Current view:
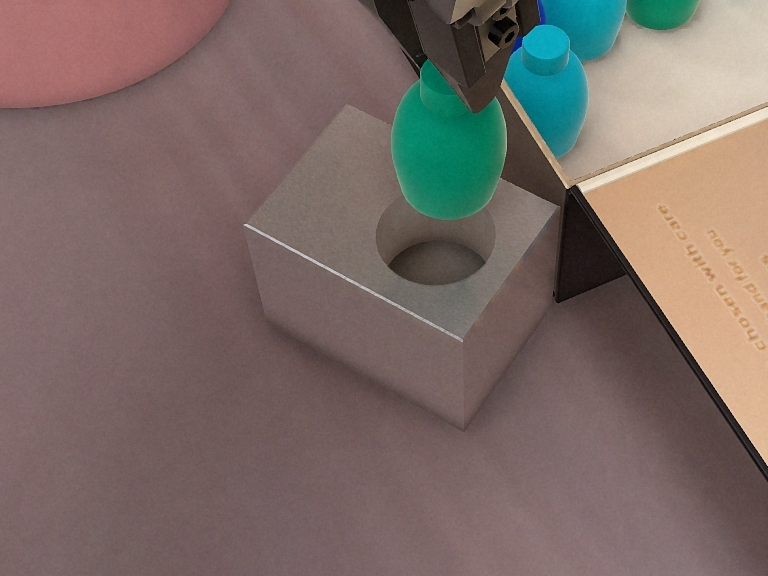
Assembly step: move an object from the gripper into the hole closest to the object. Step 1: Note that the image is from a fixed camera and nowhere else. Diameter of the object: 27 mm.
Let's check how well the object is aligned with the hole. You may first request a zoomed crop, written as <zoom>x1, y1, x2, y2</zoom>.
<zoom>290, 30, 630, 370</zoom>
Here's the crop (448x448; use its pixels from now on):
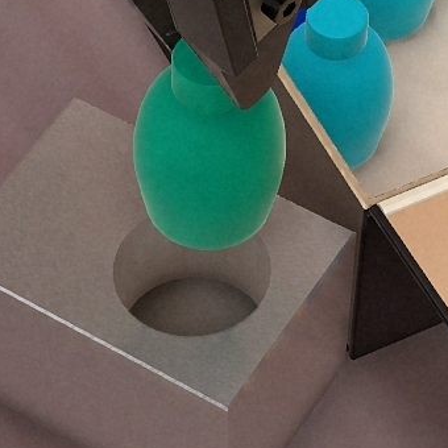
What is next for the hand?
Move the object 4 mm left and 2 mm closer to the camera. Then guide it straight in.
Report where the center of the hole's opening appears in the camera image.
(191, 269)
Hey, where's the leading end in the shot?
(208, 202)
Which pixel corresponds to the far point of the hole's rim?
(189, 206)
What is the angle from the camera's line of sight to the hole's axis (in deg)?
34.7°
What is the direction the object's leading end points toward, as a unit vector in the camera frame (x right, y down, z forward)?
[0.03, 0.53, 0.85]
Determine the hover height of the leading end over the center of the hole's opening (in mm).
19 mm
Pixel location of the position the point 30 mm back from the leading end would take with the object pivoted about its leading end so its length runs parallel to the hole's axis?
(205, 97)
